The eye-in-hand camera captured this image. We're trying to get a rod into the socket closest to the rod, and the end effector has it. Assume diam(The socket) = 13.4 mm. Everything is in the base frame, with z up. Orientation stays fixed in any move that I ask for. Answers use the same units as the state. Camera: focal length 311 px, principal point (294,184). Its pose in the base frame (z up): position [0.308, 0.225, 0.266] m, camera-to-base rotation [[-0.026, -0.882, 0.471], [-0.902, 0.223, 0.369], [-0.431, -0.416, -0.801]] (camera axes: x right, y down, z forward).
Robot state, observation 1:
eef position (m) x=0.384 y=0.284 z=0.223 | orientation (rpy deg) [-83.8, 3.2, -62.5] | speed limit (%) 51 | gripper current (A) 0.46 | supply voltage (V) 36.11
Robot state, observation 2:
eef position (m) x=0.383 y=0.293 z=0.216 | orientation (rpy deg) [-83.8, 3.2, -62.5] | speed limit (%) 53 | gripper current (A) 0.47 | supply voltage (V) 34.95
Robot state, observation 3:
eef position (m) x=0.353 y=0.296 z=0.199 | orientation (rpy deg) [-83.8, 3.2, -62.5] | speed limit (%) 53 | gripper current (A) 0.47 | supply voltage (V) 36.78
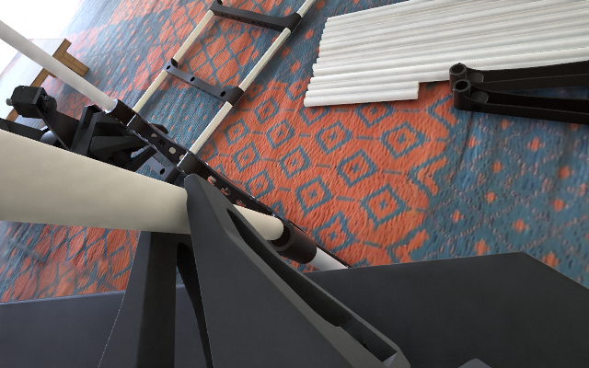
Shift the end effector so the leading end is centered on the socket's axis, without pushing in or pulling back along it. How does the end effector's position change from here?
x=-0.004 y=-0.003 z=0.000
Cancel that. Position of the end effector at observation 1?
x=0.384 y=0.284 z=0.223
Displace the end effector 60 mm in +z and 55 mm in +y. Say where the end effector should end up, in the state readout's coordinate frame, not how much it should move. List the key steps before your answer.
Now at x=0.353 y=0.296 z=0.199
Move by x=0.000 y=0.055 z=0.060
x: 0.353 + 0.000 = 0.353
y: 0.296 + 0.055 = 0.351
z: 0.199 + 0.060 = 0.259
=> x=0.353 y=0.351 z=0.259
